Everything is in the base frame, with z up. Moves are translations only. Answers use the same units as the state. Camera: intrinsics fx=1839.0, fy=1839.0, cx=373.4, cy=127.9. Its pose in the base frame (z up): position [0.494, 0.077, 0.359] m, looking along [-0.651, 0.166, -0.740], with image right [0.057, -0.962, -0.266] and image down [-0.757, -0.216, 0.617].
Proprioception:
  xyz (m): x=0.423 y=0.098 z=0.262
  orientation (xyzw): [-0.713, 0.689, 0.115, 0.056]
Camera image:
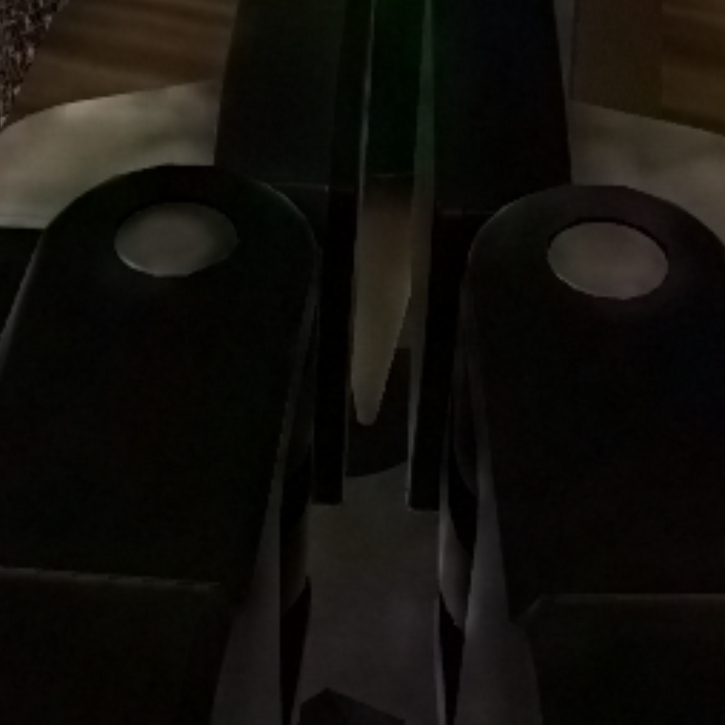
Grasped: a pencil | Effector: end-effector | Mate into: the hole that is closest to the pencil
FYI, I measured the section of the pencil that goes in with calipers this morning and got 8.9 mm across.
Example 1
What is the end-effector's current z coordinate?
0.262 m
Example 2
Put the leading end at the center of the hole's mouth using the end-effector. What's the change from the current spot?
x=-0.003 y=0.000 z=-0.004
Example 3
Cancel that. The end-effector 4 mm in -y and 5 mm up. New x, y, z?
x=0.423 y=0.094 z=0.267
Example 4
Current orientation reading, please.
[-0.713, 0.689, 0.115, 0.056]
